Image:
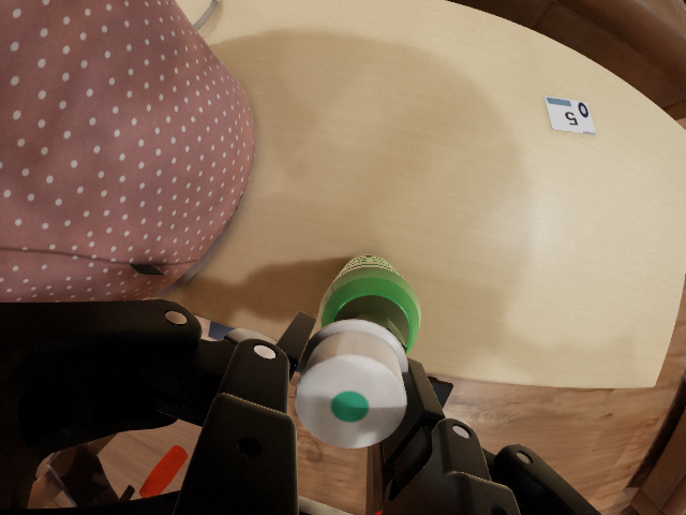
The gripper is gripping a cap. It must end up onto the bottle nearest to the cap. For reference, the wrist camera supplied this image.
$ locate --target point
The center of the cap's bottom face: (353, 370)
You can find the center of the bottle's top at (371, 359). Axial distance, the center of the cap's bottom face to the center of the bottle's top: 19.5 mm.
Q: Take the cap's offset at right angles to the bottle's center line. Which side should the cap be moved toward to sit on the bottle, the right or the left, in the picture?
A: right
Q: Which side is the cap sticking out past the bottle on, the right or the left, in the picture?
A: left
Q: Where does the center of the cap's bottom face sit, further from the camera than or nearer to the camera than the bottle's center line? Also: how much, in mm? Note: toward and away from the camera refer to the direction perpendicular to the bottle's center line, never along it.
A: 4.1 mm nearer
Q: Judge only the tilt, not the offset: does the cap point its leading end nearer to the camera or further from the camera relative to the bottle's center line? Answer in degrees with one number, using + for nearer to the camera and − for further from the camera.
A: 0.3
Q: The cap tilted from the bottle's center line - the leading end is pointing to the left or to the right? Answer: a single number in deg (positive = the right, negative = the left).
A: 0.1
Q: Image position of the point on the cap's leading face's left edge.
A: (299, 366)
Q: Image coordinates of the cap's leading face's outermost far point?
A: (352, 414)
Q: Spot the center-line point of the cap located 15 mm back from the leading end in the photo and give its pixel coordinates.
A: (351, 391)
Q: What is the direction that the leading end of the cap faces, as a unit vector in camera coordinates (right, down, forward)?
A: [0.08, -0.06, 0.99]
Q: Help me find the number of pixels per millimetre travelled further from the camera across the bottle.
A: 2.3
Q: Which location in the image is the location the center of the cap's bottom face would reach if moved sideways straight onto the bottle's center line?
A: (372, 381)
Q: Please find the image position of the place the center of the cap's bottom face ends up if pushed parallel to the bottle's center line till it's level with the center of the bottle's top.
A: (356, 349)
